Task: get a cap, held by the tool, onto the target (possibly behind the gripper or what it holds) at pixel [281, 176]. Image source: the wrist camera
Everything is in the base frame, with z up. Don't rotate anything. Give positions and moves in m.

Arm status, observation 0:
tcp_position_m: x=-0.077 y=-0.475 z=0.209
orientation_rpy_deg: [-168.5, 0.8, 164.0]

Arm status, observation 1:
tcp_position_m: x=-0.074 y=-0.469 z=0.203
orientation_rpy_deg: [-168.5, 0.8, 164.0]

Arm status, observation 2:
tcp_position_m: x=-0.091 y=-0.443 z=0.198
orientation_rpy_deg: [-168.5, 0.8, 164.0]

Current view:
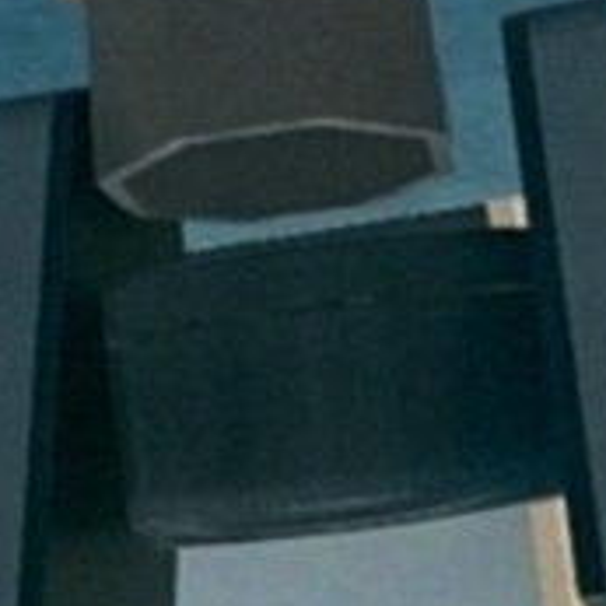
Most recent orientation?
[-168.5, 0.8, 164.0]

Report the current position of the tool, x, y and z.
x=-0.091 y=-0.443 z=0.198
